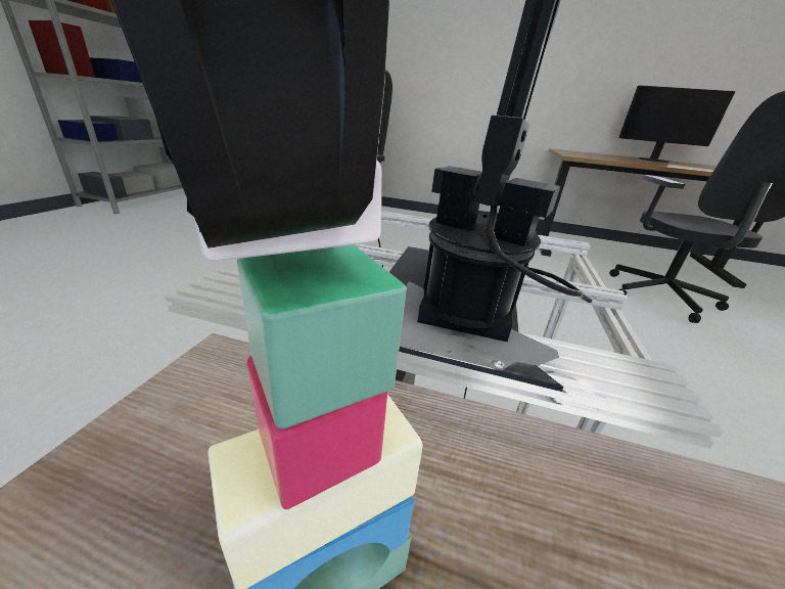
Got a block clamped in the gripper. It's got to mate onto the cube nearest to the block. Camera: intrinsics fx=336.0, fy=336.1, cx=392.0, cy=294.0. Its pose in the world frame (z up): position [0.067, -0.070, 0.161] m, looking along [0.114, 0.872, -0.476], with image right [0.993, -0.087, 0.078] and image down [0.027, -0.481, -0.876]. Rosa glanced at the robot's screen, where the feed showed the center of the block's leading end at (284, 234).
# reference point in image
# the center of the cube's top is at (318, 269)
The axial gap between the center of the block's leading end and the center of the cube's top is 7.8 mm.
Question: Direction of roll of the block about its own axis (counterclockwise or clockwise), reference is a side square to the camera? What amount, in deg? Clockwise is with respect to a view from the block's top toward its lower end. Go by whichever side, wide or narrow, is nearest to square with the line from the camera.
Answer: counterclockwise, 12°
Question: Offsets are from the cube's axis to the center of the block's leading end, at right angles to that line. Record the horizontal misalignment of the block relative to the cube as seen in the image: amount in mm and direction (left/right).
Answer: 6.6 mm left
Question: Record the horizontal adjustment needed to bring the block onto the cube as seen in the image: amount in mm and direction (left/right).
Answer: 6.6 mm right
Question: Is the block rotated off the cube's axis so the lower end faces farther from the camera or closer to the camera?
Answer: closer
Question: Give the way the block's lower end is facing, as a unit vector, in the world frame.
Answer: [0.05, -0.10, -0.99]
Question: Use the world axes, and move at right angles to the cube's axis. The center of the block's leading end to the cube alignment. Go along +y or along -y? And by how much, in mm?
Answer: +y, 0.6 mm
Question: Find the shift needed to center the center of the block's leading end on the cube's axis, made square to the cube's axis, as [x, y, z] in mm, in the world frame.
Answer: [6.6, 0.6, 0.0]
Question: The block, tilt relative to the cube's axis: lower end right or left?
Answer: right
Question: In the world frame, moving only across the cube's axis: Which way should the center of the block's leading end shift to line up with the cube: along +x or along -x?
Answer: +x
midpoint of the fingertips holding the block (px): (277, 210)
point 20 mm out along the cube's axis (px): (315, 174)
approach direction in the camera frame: [-0.08, 0.88, 0.48]
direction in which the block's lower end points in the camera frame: [-0.02, 0.92, 0.39]
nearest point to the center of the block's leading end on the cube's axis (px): (317, 235)
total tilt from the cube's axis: 6°
